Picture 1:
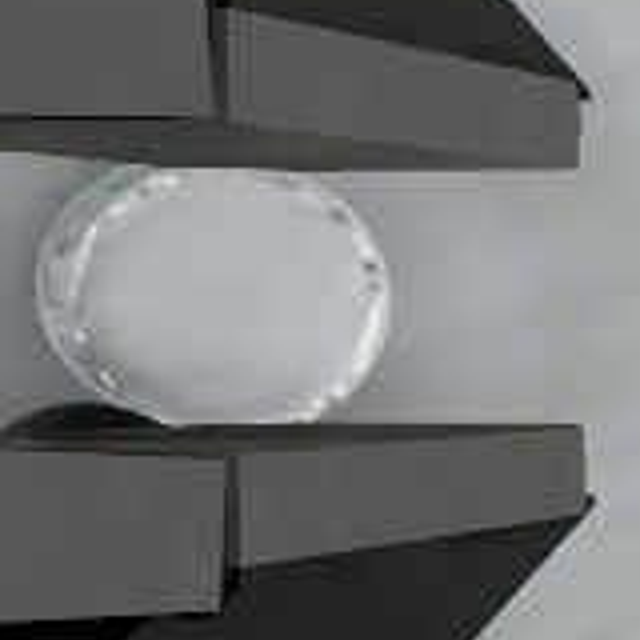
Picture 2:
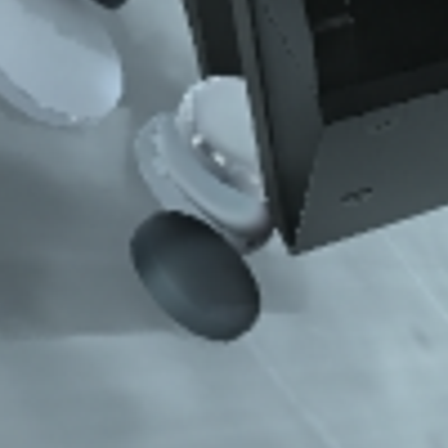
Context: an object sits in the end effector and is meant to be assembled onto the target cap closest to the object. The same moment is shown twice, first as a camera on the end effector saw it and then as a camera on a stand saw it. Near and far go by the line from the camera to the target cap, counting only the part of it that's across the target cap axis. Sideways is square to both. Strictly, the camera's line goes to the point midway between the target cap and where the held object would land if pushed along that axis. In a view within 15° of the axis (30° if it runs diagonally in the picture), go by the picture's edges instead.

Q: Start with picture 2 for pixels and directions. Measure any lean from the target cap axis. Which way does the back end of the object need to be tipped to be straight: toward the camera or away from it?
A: The back end needs to be tipped away from the camera.
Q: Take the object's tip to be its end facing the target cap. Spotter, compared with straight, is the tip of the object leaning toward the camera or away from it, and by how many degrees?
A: Away from the camera, 9.9°
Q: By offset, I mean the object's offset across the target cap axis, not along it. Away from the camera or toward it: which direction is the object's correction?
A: Toward the camera.
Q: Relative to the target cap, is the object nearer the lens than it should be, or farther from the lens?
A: Farther
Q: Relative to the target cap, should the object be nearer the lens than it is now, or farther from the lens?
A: Nearer
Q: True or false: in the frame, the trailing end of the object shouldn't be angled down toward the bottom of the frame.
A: False
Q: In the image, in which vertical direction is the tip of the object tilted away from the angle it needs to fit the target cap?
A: Down
